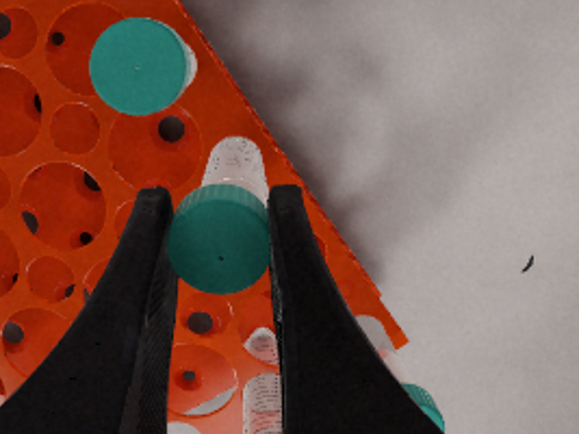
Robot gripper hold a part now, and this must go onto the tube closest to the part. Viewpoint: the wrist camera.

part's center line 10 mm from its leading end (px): (219, 248)
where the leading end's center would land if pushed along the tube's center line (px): (222, 227)
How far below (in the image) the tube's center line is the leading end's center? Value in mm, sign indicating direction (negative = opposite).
3.5
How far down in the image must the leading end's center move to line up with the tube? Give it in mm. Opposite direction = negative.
-3.5
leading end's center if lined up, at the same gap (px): (233, 214)
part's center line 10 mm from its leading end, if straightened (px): (220, 243)
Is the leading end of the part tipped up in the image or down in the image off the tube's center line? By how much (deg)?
up, 6°
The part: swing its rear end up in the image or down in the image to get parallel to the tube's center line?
up
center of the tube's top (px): (233, 212)
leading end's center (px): (221, 230)
